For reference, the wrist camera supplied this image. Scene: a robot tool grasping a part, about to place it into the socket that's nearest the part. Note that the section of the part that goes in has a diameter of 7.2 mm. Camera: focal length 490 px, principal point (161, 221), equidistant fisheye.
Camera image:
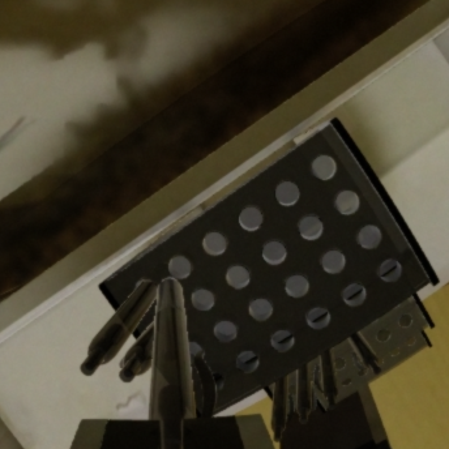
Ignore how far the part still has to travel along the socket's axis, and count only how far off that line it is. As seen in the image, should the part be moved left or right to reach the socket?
Right
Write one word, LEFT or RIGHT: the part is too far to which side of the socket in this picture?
LEFT
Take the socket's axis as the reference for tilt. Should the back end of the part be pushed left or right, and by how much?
Left, 12.2°
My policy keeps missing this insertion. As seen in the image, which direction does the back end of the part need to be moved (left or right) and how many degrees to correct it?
Left, 12.2 degrees
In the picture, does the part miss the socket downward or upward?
It misses downward in the picture.
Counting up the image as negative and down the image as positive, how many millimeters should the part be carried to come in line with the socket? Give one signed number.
-2 mm
